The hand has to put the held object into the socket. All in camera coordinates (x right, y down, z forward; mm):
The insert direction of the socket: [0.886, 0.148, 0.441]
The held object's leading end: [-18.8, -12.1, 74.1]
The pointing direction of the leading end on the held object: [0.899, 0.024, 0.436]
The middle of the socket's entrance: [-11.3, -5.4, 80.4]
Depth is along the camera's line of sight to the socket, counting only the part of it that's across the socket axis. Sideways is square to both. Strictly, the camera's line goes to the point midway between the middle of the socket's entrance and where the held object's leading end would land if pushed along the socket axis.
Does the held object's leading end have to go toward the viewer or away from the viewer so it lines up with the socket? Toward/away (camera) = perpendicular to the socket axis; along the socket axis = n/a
Away

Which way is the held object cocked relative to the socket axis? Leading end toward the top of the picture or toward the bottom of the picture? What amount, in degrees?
7.1° up

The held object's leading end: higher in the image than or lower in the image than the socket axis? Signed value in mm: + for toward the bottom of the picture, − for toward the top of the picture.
-5.5
